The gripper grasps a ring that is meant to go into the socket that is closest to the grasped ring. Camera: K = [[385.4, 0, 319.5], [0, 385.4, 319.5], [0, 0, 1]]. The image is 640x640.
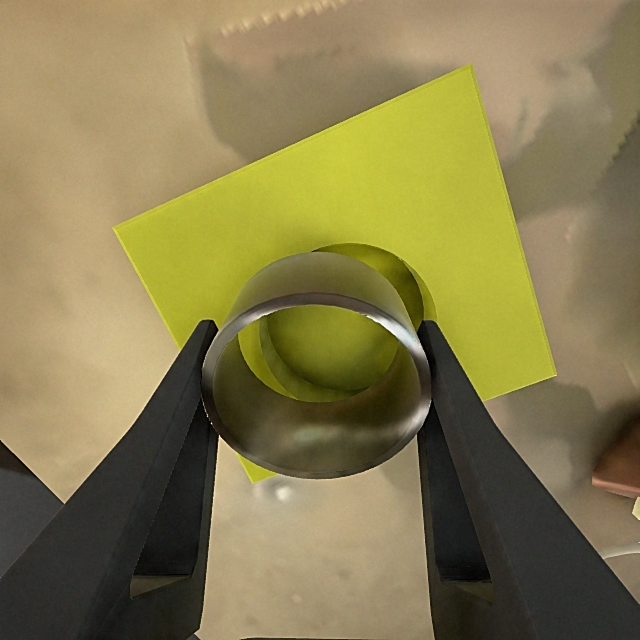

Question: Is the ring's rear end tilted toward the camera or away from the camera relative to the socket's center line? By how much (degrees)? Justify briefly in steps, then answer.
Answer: If it were straight, the ring would be seen about 18° from end-on
It's seen about 30° from end-on
Its rear end leans 30 - 18 = 12° away from the camera, so its leading end points toward the camera
So: Away, 12°
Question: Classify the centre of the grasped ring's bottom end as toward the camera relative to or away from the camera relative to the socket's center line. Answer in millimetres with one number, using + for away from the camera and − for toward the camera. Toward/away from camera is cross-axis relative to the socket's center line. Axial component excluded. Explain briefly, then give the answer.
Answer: Leading end at [318, 338], socket at [348, 333]
Gap along the axis ≈ 7.4 mm
Pushed straight in, it lands at [318, 331]
Its miss has a component of 4.5 px toward the camera
Scale that way ≈ 2.92 px/mm
Offset = 4.5 / 2.92 = 1.5 mm
So: -1.5
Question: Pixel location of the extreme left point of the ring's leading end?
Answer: [229, 345]
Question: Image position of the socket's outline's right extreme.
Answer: [437, 325]
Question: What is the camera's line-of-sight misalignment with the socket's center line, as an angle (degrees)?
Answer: 18°
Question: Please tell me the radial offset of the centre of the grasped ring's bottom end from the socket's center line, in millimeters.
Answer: 9.7 mm
